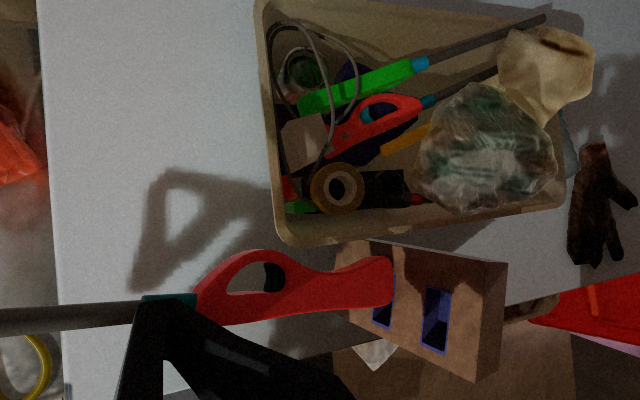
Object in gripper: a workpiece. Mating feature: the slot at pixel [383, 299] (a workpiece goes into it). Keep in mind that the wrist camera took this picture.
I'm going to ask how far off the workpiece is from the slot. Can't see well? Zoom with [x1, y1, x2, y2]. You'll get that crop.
[220, 170, 430, 380]
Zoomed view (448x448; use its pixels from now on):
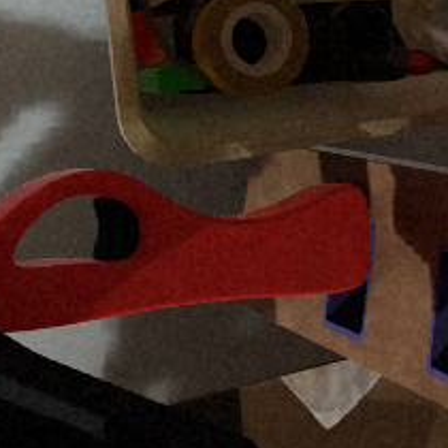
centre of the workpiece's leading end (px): (355, 233)
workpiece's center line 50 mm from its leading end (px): (257, 239)
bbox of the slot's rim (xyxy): [325, 220, 373, 335]
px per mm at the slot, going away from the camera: 2.2
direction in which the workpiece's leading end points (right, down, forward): [0.76, 0.14, 0.64]
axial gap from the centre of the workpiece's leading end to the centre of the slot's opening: 0.2 mm
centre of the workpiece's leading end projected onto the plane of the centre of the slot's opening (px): (355, 233)
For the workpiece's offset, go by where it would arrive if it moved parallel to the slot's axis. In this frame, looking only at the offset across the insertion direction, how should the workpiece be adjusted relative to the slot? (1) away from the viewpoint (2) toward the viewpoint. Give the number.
1
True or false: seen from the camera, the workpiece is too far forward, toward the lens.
True
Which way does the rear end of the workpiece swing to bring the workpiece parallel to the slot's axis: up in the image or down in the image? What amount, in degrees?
up, 1°
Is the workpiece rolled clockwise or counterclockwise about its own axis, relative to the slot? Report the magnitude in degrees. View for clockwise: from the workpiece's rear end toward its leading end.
counterclockwise, 10°
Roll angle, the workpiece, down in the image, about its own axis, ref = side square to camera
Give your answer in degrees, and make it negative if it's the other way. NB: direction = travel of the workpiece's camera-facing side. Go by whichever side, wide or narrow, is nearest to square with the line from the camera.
+6
